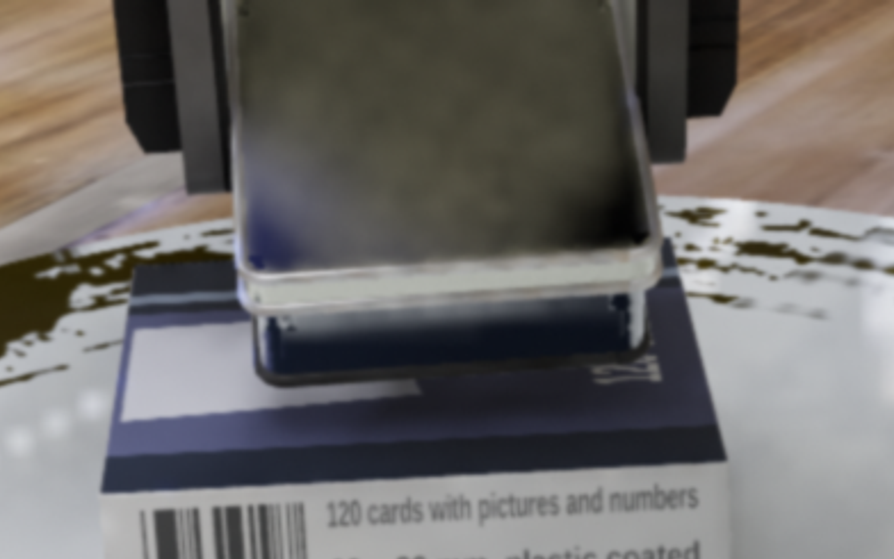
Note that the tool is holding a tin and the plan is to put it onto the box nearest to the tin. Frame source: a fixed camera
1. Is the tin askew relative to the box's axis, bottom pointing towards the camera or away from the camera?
away

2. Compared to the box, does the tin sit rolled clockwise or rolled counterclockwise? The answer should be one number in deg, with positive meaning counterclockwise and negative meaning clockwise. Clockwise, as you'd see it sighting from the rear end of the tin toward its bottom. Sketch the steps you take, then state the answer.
Across its bottom, its midline runs from (245, 203) to (623, 178)
Matched to the box, that would run from (245, 199) to (623, 181)
So it's rolled about 2° counterclockwise
So: 2

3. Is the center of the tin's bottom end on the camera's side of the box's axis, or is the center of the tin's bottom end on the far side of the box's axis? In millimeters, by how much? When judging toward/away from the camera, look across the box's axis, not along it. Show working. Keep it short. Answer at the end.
Bottom at (434, 190), box at (407, 353)
Gap along the axis ≈ 20.9 mm
Pushed straight on, it lands at (441, 337)
Its miss has a component of 14.4 px away from the camera
Scale that way ≈ 2.72 px/mm
Offset = 14.4 / 2.72 = 5.3 mm
So: far side, 5.3 mm

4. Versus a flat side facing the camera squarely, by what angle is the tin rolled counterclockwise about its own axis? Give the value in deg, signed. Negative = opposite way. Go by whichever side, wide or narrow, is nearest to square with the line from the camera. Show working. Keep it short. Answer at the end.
Across its bottom, its midline runs from (245, 203) to (623, 178)
Square to the camera, that would run from (245, 197) to (623, 183)
So it's rolled about 3° counterclockwise
So: 3

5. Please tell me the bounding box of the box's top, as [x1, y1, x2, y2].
[95, 233, 732, 494]

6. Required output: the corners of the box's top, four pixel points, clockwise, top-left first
(131, 262), (672, 233), (732, 460), (95, 494)

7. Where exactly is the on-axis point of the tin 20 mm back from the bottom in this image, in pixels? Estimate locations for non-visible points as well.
(430, 72)

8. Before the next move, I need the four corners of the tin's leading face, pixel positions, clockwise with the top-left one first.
(237, 33), (595, 9), (654, 366), (254, 393)

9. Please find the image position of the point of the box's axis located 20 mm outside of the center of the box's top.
(400, 211)

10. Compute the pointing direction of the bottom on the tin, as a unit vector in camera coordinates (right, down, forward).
[0.04, 0.71, 0.70]

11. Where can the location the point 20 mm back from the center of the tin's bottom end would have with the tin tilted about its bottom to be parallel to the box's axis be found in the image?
(427, 45)
